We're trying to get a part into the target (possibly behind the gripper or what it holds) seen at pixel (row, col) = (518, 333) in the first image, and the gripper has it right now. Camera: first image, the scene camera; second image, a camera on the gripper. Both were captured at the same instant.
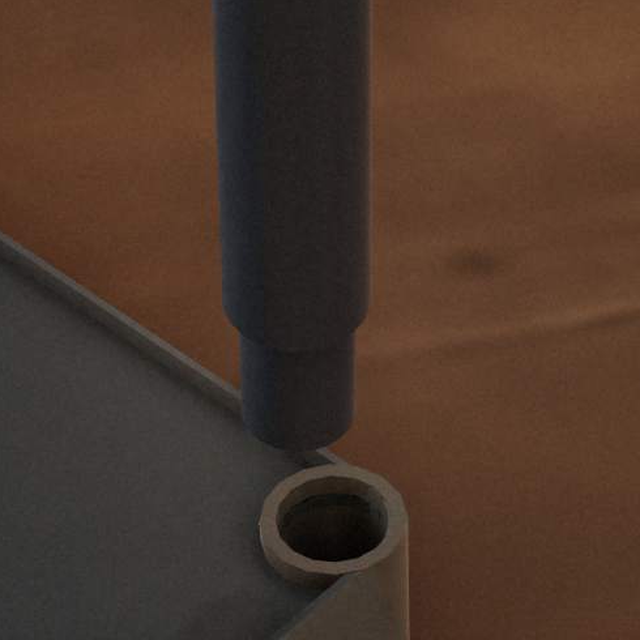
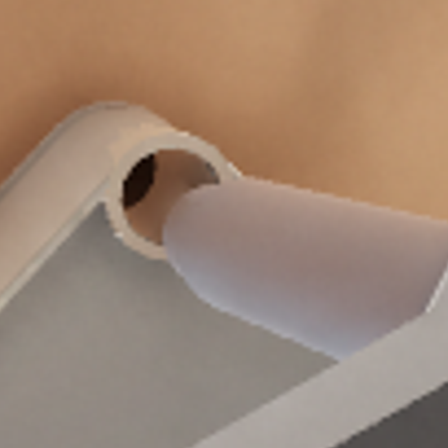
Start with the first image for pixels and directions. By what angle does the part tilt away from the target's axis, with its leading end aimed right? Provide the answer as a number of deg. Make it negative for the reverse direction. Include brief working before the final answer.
Leading end at (298, 408)
50 mm back along its center line: (293, 78)
If it were straight, that would be at (284, 66)
The difference has a component of 8.0 px right
At about 9.93 px/mm, that's 8.0 / 9.93 = 0.8 mm
Its rear end leans asin(0.8 / 50) = 1° that way, so its leading end points left
Answer: -1

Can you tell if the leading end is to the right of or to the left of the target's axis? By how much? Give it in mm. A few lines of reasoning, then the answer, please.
Leading end at (298, 408), target at (333, 518)
Gap along the axis ≈ 20.2 mm
Pushed straight in, it lands at (303, 531)
Its miss has a component of 30.5 px left
Scale that way ≈ 8.88 px/mm
Offset = 30.5 / 8.88 = 3.4 mm
Answer: 3.4 mm left

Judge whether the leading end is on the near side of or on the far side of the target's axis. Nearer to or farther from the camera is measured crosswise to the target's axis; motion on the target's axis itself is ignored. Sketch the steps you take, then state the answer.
Leading end at (298, 408), target at (333, 518)
Gap along the axis ≈ 20.2 mm
Pushed straight in, it lands at (303, 531)
Its miss has a component of 12.3 px to the near side
Scale that way ≈ 6.61 px/mm
Offset = 12.3 / 6.61 = 1.9 mm
Answer: near side
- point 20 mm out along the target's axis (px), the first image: (329, 396)
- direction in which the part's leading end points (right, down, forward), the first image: [0.02, 0.69, 0.73]
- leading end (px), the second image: (213, 234)
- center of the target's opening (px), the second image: (172, 196)
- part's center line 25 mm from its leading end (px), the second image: (257, 248)
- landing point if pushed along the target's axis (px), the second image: (187, 221)

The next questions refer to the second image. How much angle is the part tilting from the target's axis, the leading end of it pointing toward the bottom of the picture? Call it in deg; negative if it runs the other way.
1

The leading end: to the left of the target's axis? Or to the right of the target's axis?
right
